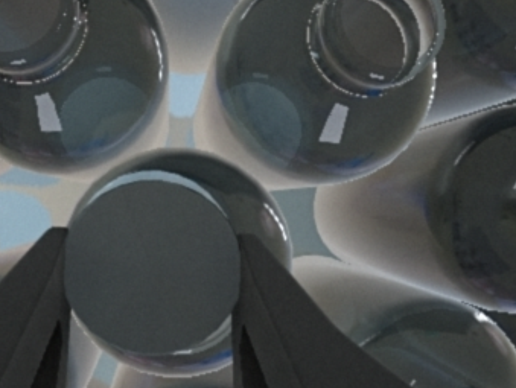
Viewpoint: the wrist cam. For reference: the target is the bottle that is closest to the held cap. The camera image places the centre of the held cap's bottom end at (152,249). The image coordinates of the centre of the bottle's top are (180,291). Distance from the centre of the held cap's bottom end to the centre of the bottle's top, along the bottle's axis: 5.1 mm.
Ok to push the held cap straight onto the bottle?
No. Swing the held cap's tail end 7.0° toward the top of the picture, pivoting on its leading end. Move the held cap 5 mm to the right and 8 mm toward the bottom of the picture. Then slide it straight on.
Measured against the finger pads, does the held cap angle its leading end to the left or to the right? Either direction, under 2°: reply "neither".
neither
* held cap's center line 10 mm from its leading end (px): (152,261)
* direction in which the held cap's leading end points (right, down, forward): [-0.05, 0.06, 1.00]
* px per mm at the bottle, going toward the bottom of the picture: 5.3
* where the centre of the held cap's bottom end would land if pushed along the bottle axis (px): (153,247)
